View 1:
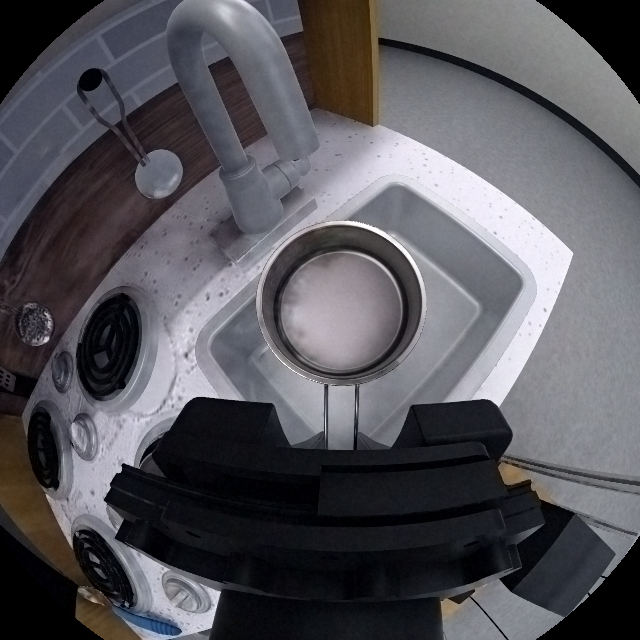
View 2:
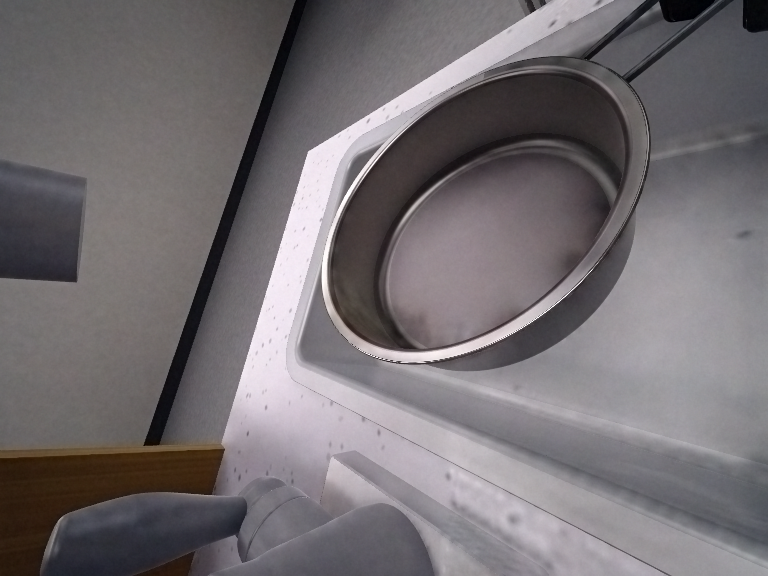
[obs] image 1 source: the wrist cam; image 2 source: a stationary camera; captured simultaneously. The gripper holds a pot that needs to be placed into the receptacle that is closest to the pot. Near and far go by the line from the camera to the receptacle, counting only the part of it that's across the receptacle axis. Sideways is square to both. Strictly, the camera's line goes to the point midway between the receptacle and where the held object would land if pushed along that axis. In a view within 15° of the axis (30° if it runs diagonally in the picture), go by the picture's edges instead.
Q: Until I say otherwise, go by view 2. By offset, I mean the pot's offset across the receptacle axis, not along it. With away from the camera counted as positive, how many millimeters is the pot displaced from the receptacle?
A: -28.0 mm

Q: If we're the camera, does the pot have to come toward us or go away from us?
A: away from us

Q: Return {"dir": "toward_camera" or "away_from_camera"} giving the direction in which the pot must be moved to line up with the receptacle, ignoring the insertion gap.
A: {"dir": "away_from_camera"}

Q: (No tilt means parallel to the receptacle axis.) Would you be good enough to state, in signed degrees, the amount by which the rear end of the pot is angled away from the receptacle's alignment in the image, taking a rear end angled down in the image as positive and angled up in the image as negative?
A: -8°
